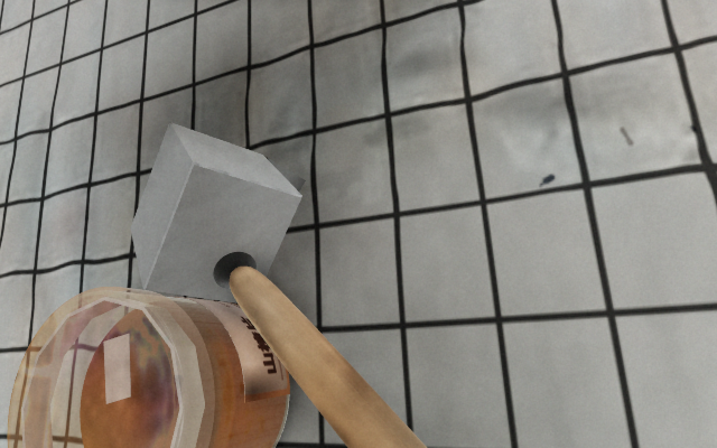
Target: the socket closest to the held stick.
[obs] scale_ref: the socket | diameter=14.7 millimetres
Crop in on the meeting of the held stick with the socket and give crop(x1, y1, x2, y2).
crop(180, 200, 370, 390)
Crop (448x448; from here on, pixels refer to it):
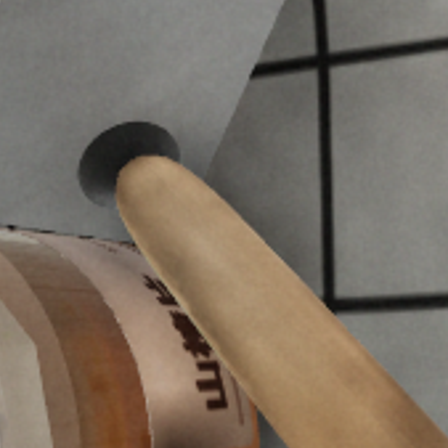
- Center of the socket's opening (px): [129, 166]
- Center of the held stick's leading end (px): [136, 172]
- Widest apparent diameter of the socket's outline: 106 px
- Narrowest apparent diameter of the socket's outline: 84 px
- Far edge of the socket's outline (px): [148, 203]
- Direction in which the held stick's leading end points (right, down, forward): [-0.65, -0.56, 0.51]
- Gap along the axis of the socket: 3.3 mm
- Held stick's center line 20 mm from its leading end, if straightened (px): [177, 252]
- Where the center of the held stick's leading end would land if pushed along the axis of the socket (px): [130, 161]

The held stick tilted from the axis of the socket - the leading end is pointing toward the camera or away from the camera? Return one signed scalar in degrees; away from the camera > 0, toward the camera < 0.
-17.8

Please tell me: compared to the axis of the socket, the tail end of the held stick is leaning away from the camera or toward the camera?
Away

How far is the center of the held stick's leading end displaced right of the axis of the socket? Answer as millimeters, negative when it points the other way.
0.4

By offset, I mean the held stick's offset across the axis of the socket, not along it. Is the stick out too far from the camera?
No

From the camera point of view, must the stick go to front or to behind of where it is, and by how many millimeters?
To behind, 0.8 mm

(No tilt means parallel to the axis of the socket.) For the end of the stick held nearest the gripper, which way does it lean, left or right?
right

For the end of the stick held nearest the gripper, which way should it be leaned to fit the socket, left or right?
left
